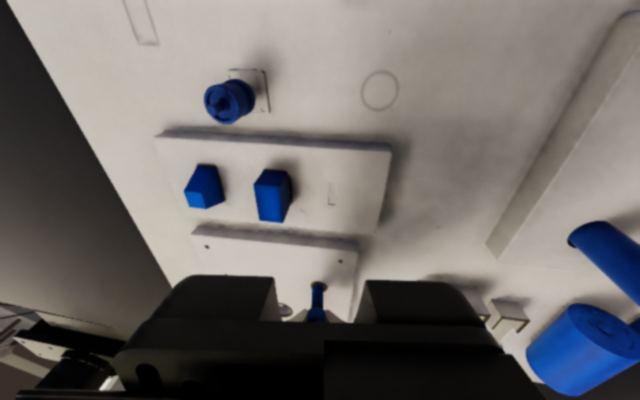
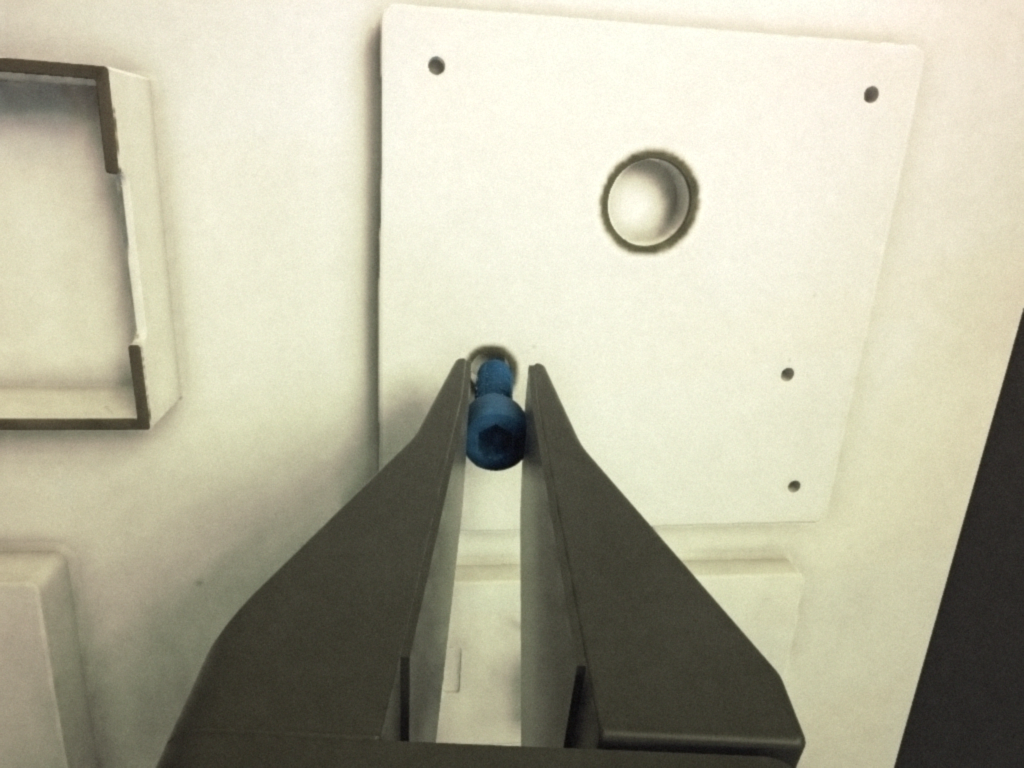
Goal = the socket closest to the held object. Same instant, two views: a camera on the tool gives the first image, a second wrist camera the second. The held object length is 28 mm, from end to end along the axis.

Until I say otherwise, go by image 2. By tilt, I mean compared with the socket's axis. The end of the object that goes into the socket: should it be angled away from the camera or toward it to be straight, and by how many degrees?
Away from the camera, 6.2°
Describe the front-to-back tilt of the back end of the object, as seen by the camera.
Leaning away from the camera
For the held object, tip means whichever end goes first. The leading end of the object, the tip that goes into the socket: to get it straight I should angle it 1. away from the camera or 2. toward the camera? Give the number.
1
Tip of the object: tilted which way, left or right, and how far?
8.8° to the right
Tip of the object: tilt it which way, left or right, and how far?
8.8° to the left
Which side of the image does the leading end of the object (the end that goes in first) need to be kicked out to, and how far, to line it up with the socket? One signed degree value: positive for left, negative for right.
8.8°
